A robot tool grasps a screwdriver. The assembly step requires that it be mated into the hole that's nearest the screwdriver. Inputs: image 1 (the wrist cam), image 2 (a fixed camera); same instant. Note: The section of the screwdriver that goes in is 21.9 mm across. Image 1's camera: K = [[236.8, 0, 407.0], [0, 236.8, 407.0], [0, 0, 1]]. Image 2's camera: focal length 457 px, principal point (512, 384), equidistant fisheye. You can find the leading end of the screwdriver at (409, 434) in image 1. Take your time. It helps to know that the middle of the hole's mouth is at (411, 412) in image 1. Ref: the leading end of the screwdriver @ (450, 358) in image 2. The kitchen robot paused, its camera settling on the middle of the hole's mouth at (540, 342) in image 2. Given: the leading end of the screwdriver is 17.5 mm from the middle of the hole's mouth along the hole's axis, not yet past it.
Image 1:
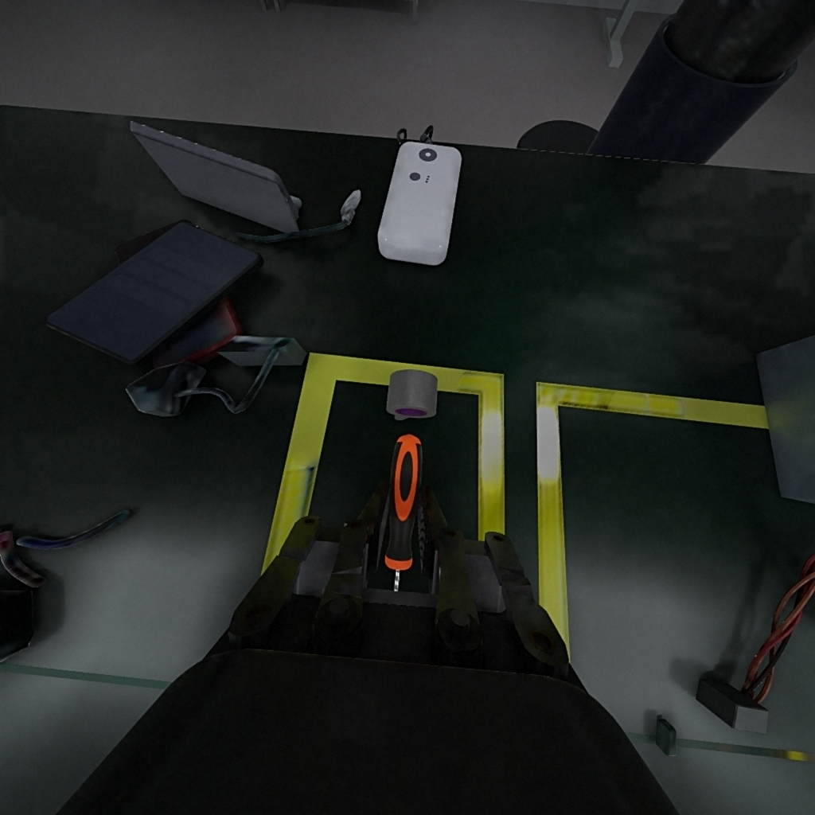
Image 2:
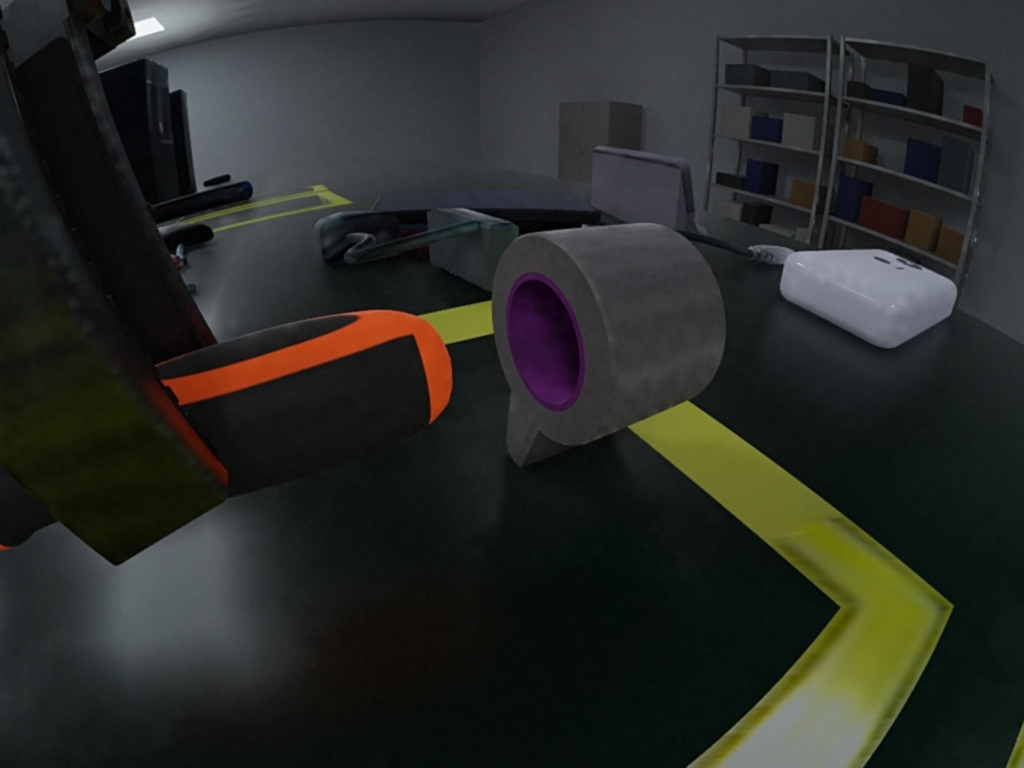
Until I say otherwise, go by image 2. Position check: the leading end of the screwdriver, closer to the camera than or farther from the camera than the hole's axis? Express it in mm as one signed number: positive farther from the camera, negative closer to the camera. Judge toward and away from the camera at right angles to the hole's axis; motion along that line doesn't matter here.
-1
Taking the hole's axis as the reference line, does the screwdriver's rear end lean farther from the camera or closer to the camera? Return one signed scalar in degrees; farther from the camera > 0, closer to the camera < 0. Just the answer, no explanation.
0
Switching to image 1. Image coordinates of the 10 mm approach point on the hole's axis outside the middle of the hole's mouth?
(409, 425)
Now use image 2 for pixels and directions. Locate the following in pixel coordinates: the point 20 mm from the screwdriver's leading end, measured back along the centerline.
(328, 391)
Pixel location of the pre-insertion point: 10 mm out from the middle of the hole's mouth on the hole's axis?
(490, 355)
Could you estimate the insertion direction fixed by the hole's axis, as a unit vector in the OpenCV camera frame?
[0.87, -0.26, 0.42]
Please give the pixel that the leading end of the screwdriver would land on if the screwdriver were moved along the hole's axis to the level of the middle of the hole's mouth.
(542, 335)
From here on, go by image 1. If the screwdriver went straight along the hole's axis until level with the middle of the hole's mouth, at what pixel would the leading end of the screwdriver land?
(411, 412)
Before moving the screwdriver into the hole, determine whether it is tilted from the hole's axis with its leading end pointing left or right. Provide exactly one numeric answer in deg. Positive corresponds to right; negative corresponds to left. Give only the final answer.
0
